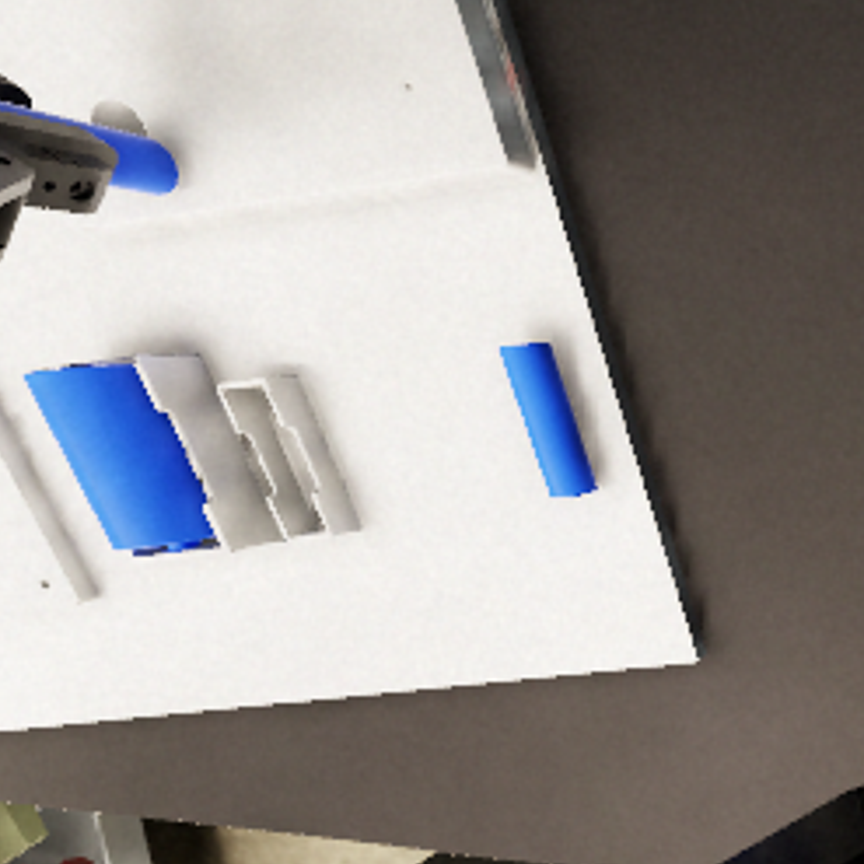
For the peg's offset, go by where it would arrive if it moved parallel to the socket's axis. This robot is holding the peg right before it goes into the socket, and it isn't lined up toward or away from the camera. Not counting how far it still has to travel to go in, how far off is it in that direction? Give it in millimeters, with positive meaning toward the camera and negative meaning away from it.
+10.5 mm
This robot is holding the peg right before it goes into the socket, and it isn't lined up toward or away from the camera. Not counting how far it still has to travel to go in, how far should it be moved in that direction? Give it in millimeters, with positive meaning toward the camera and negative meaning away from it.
-10.5 mm
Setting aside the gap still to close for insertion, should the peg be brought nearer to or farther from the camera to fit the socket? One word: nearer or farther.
farther
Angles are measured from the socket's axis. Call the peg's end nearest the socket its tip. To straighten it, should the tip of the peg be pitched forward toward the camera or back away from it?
The tip should be pitched forward toward the camera.
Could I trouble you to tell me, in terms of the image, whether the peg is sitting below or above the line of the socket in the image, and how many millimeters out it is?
Below, 8.6 mm
